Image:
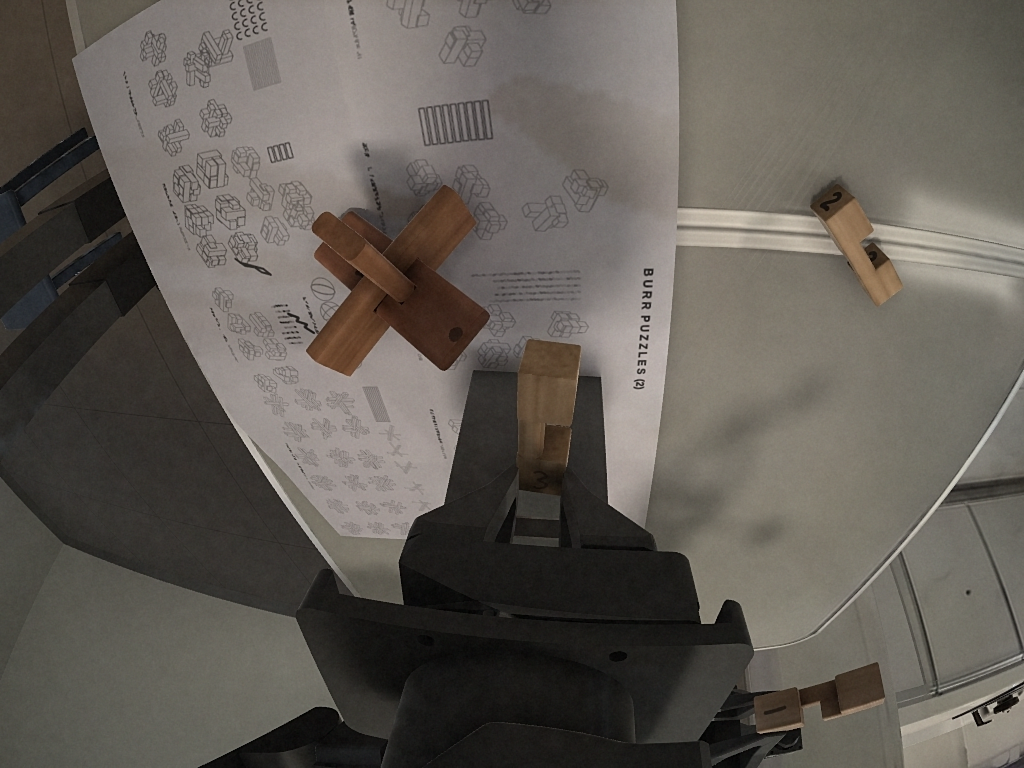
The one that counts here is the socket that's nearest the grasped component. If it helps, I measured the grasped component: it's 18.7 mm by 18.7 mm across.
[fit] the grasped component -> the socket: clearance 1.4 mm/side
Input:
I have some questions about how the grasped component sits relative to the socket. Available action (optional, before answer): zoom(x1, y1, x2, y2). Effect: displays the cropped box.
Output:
zoom(410, 320, 650, 560)
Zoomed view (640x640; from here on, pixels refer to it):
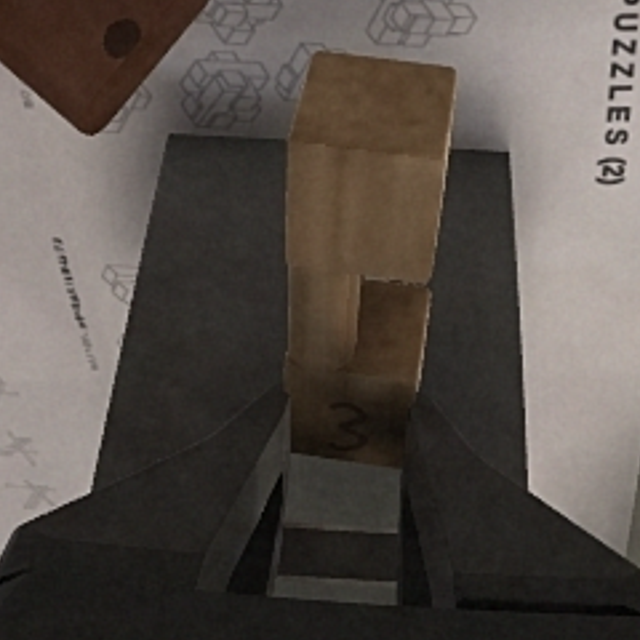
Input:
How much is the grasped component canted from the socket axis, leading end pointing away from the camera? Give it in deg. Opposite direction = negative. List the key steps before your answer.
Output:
Leading end at (352, 415)
50 mm back along its center line: (370, 173)
If it were straight, that would be at (367, 173)
The difference has a component of 0.1 px further from the camera
At about 5.29 px/mm, that's 0.1 / 5.29 = 0.0 mm
Its back end leans asin(0.0 / 50) = 0° that way
Answer: 0
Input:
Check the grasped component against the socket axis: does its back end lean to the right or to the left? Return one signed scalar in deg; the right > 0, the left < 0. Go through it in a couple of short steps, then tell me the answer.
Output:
Leading end at (352, 415)
50 mm back along its center line: (370, 173)
If it were straight, that would be at (367, 173)
The difference has a component of 3.0 px to the right
At about 7.9 px/mm, that's 3.0 / 7.9 = 0.4 mm
Its back end leans asin(0.4 / 50) = 0° that way
Answer: 0
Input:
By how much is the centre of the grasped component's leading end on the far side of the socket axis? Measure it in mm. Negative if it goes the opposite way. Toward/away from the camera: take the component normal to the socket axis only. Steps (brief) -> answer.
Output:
Leading end at (352, 415), socket at (346, 469)
Gap along the axis ≈ 15.1 mm
Pushed straight in, it lands at (349, 471)
Its miss has a component of 2.0 px nearer to the camera
Scale that way ≈ 5.01 px/mm
Offset = 2.0 / 5.01 = 0.4 mm
Answer: -0.4
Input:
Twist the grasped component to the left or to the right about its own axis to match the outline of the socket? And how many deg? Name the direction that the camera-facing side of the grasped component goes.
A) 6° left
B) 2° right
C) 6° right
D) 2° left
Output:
C
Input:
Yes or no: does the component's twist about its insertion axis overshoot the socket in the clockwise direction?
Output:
Yes
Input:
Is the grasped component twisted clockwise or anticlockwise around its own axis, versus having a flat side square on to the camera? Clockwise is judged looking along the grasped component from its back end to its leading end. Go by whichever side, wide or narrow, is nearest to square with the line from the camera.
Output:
clockwise
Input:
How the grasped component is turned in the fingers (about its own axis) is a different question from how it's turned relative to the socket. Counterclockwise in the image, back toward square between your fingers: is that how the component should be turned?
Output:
Yes
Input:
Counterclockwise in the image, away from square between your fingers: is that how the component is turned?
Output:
No
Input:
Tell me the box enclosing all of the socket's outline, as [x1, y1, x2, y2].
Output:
[275, 413, 413, 528]
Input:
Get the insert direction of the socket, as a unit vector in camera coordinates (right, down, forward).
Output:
[0.01, 0.74, 0.67]
